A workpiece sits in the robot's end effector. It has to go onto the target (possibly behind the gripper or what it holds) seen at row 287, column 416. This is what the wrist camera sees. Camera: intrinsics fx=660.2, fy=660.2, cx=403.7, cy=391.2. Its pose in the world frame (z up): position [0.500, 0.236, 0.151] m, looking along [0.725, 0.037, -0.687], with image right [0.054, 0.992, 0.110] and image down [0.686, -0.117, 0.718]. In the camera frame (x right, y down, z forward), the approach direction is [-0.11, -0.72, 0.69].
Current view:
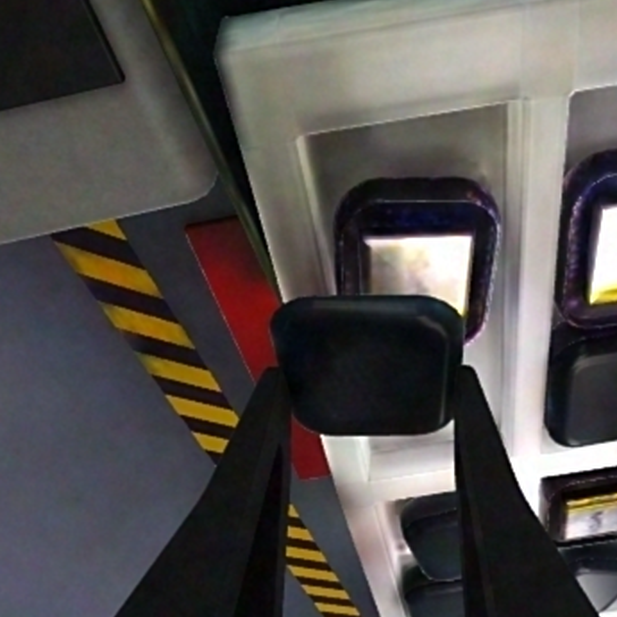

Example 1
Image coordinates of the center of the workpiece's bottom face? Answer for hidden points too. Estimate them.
[370, 370]
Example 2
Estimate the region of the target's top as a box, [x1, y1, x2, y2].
[358, 231, 477, 337]
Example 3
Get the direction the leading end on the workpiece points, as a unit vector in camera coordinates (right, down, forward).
[0.00, -0.81, 0.59]
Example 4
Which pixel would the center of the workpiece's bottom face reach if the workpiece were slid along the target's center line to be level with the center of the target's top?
[362, 295]
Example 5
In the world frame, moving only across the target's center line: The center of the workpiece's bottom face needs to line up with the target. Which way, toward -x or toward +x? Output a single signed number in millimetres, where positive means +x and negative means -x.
-0.3
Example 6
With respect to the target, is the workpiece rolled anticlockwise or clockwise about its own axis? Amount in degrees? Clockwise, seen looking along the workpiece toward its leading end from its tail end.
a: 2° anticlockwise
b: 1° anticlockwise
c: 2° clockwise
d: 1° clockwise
a
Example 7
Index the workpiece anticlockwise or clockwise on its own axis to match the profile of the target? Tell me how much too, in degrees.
clockwise, 2°
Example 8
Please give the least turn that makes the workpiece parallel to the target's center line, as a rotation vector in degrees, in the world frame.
[-6, -8, 0]
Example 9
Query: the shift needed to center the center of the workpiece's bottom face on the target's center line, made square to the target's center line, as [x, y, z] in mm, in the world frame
[-0.3, 13.1, 0.0]
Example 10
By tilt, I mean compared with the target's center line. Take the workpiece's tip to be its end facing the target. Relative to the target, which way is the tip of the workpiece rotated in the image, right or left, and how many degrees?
Right, 7 degrees
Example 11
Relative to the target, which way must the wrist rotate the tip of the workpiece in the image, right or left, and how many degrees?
Left, 7 degrees
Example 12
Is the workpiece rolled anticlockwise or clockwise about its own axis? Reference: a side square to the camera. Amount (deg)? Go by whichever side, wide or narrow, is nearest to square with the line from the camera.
anticlockwise, 4°
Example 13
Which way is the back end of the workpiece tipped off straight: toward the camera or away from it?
The back end is tipped away from the camera.
